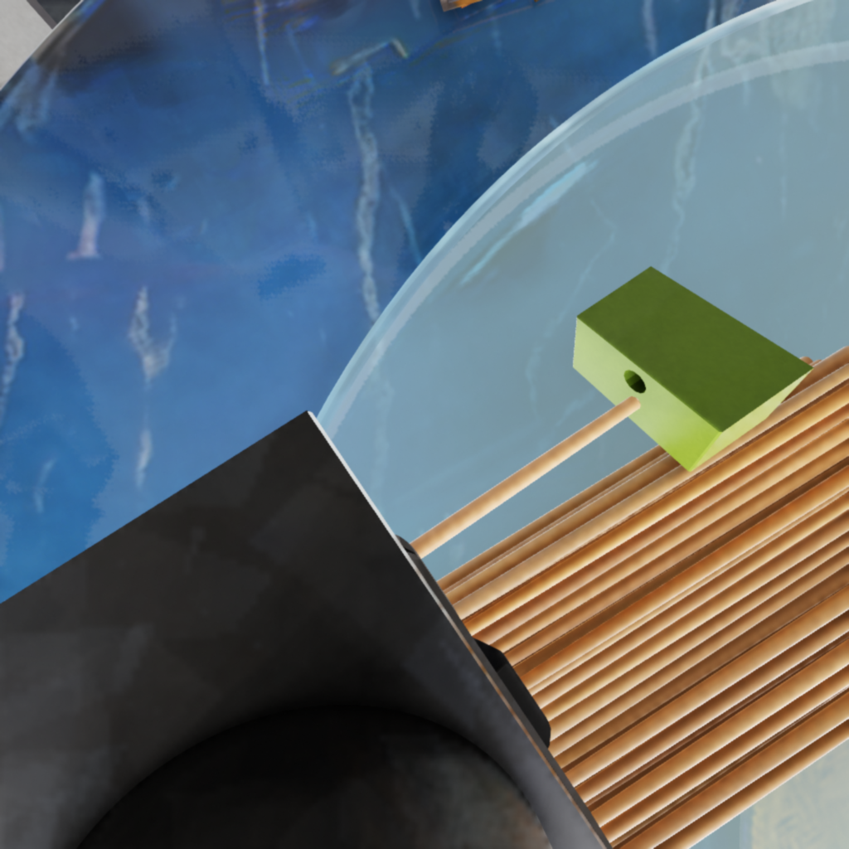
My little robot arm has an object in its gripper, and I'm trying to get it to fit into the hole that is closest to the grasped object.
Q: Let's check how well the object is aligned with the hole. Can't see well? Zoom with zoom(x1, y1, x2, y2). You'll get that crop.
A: zoom(550, 320, 740, 510)
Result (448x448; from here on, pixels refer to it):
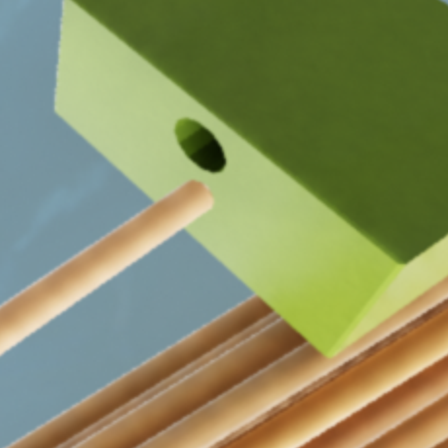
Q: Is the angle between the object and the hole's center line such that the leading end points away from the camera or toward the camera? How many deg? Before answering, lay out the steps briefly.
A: If it were straight, the object would be seen about 63° from end-on
It's seen about 63° from end-on
Its tail end leans 63 - 63 = 0°
Final answer: 0 degrees
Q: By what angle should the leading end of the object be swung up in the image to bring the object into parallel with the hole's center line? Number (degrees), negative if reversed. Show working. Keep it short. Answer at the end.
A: Leading end at (203, 191)
30 mm back along its center line: (42, 301)
If it were straight, that would be at (43, 302)
The difference has a component of 1.6 px up in the image
At about 6.89 px/mm, that's 1.6 / 6.89 = 0.2 mm
Its tail end leans asin(0.2 / 30) = 0° that way
Final answer: 0
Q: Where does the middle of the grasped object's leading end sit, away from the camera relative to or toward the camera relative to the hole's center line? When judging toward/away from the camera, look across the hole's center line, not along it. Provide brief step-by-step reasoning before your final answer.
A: Leading end at (203, 191), hole at (199, 145)
Gap along the axis ≈ 13.6 mm
Pushed straight in, it lands at (275, 141)
Its miss has a component of 60.3 px toward the camera
Scale that way ≈ 3.4 px/mm
Offset = 60.3 / 3.4 = 17.7 mm
Final answer: Toward
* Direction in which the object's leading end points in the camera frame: [0.83, -0.55, 0.05]
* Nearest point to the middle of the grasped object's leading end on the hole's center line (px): (135, 189)
